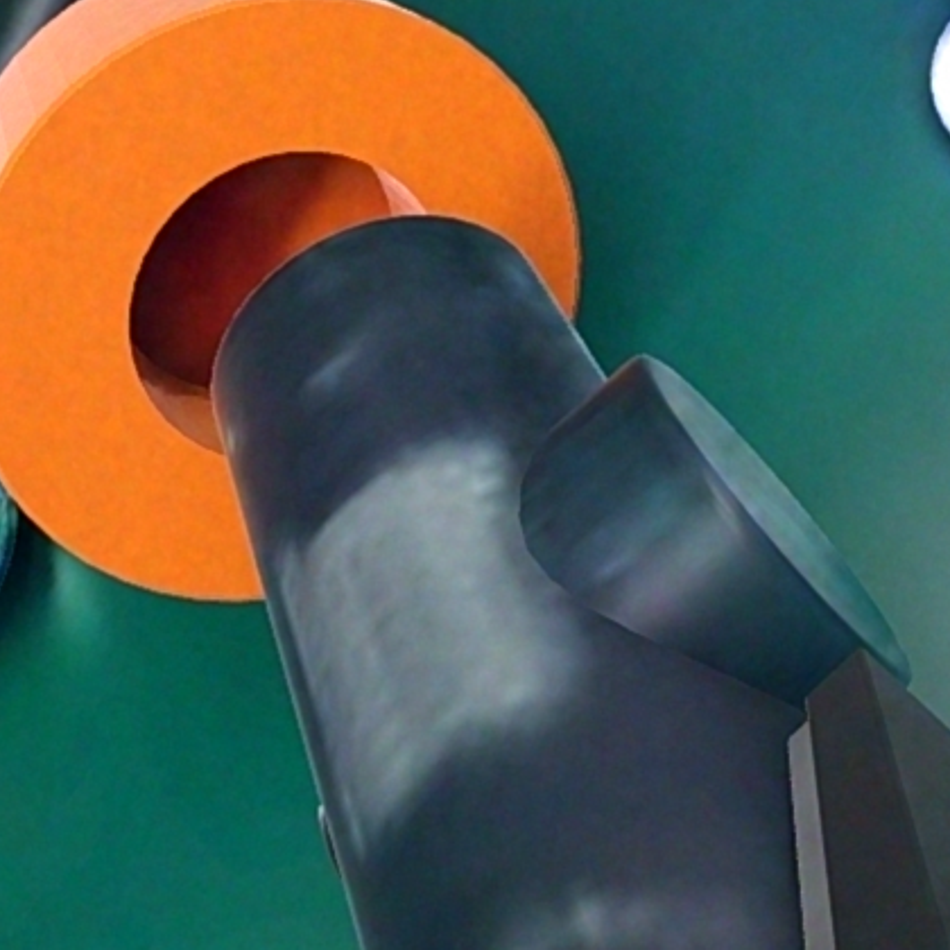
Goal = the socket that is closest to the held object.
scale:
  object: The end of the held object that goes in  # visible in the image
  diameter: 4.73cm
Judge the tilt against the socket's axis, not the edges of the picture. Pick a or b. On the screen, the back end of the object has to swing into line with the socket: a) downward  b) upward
b
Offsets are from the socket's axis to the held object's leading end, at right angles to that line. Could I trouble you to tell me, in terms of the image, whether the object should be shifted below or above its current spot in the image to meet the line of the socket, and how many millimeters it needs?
Below, 7 mm
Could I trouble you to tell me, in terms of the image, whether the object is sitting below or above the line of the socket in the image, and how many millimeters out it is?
Above, 7 mm
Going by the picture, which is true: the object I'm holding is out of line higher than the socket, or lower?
higher
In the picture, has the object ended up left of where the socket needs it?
No
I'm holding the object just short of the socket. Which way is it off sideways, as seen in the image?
Right.
